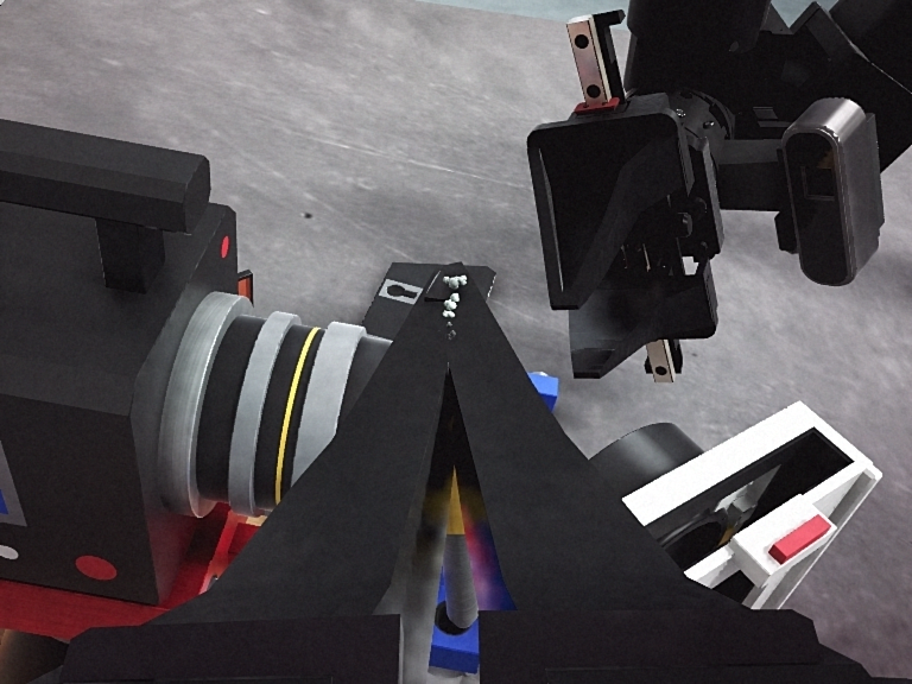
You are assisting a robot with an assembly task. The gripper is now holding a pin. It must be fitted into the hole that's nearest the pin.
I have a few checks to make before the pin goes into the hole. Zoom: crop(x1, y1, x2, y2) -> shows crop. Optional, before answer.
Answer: crop(350, 494, 540, 684)
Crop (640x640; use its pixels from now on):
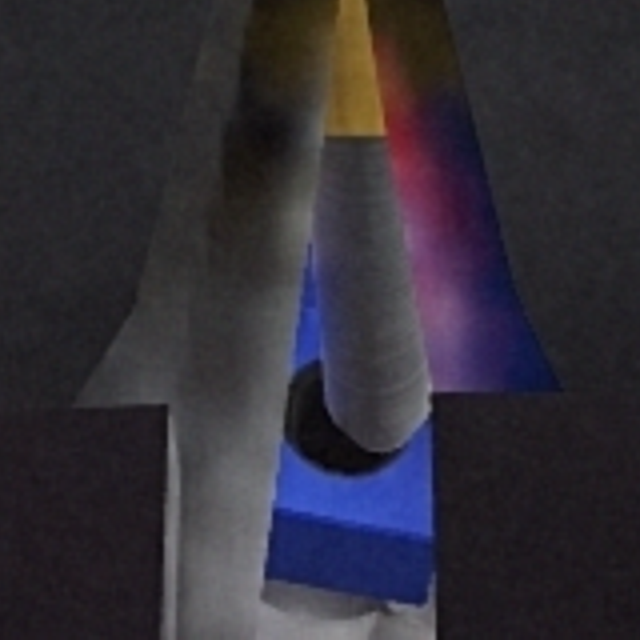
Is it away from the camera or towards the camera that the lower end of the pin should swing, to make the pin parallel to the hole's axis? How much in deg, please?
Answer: Towards, 9°
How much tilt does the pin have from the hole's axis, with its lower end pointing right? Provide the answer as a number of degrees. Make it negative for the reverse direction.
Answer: 8
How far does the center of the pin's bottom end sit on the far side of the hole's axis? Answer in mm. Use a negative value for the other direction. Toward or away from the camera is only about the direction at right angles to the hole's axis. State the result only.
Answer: -7.0
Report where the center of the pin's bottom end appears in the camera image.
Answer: x=381, y=423
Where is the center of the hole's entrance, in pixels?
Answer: x=345, y=416
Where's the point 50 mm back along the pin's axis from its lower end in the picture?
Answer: x=357, y=27
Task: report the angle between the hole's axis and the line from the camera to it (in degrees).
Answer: 31°
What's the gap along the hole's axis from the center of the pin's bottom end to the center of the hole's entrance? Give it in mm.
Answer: 12.0 mm
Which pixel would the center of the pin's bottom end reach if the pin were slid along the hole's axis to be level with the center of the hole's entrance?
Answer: x=356, y=516
